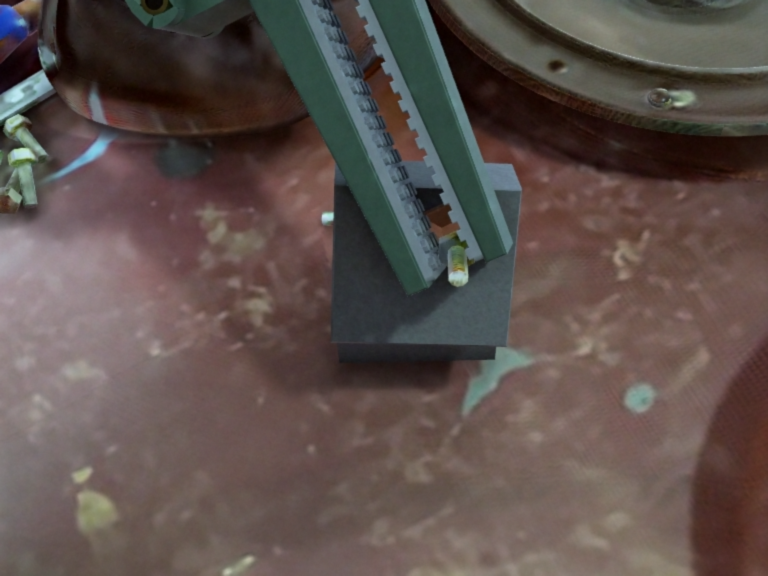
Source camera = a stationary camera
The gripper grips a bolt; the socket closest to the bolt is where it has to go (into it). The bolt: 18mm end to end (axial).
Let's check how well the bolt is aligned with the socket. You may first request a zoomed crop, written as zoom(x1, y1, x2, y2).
zoom(400, 190, 510, 300)
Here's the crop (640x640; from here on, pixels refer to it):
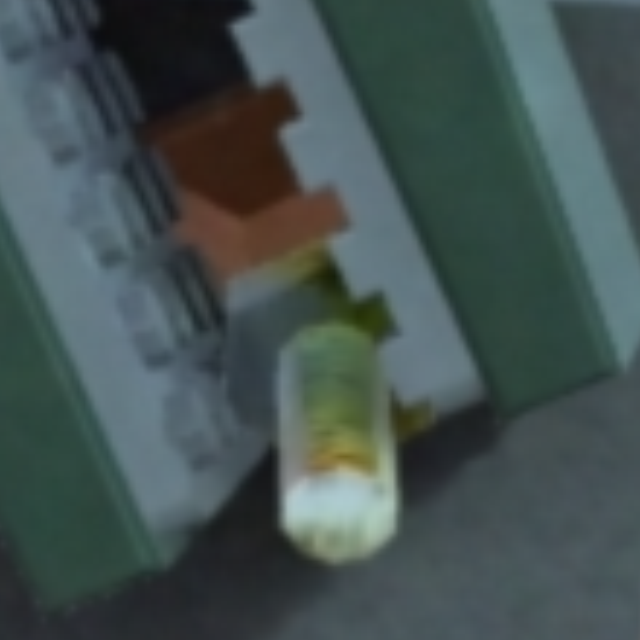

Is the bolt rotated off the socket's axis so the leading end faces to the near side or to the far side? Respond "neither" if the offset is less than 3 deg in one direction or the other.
neither

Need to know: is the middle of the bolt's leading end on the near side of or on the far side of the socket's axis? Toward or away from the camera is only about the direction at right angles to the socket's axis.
far side

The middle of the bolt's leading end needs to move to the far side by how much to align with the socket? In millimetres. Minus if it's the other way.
-1.1

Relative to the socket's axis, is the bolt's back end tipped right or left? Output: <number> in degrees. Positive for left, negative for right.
1

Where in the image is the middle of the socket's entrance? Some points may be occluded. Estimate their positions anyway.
(268, 201)

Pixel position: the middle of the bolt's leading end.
(328, 334)

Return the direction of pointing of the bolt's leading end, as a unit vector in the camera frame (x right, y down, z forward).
[-0.01, -0.39, 0.92]

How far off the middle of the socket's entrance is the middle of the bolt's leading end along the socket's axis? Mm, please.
11.8 mm

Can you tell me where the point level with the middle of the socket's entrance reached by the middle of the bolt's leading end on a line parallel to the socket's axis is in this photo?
(304, 220)
